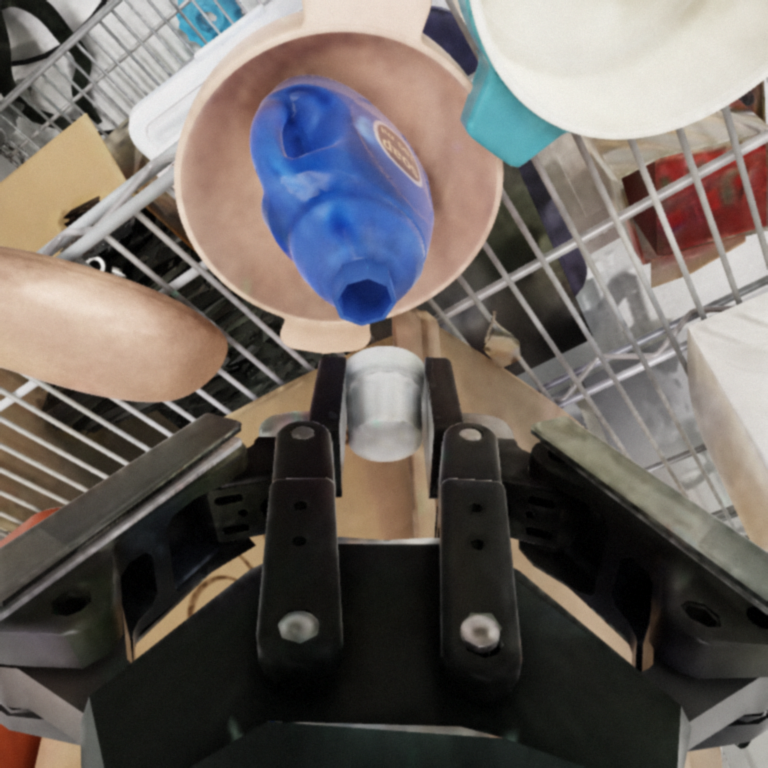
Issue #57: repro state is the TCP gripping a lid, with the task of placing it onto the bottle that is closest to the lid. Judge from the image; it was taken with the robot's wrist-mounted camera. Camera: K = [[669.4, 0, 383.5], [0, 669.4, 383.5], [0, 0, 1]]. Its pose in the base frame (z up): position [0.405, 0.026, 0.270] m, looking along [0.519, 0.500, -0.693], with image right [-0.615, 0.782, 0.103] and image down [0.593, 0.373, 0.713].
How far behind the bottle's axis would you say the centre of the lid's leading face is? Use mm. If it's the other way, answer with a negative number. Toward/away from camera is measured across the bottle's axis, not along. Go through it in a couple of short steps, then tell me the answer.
Leading end at [382, 374], bottle at [365, 301]
Gap along the axis ≈ 27.8 mm
Pushed straight on, it lands at [373, 311]
Its miss has a component of 11.5 px away from the viewer
Scale that way ≈ 2.53 px/mm
Offset = 11.5 / 2.53 = 4.5 mm
So: +4.5
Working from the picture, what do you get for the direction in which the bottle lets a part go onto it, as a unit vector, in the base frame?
[0.00, 0.00, -1.00]
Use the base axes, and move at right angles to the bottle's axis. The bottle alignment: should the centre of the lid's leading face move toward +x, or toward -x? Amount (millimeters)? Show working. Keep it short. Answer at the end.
Move to the right ≈ -2.2 mm, along [-0.69, 0.73, 0.00]
Move away from the viewer ≈ -4.6 mm, along [0.73, 0.69, 0.00]
x: -2.2 × -0.69 + -4.6 × 0.73 = -1.8 mm
So: 1.8 mm -x
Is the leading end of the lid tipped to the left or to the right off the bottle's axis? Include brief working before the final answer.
Leading end at [382, 374]
20 mm back along its center line: [385, 432]
If it were straight, that would be at [390, 428]
The difference has a component of 5.7 px to the left
At about 3.81 px/mm, that's 5.7 / 3.81 = 1.5 mm
Its rear end leans asin(1.5 / 20) = 4° that way, so its leading end points to the right
So: Right
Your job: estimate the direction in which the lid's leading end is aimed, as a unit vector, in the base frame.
[-0.11, 0.00, -0.99]
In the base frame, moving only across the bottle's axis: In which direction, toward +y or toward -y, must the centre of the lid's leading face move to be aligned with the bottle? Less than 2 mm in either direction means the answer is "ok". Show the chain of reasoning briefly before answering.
Move to the right ≈ -2.2 mm, along [-0.69, 0.73, 0.00]
Move away from the viewer ≈ -4.6 mm, along [0.73, 0.69, 0.00]
y: -2.2 × 0.73 + -4.6 × 0.69 = -4.8 mm
So: -y
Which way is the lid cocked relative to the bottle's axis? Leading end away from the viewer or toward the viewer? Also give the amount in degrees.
5 deg toward
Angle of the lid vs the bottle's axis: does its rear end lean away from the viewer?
Yes
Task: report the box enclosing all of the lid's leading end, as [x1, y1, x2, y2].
[339, 345, 425, 400]
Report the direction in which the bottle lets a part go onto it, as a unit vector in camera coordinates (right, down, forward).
[-0.10, -0.71, 0.69]
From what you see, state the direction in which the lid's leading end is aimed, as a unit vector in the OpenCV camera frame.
[-0.04, -0.78, 0.63]
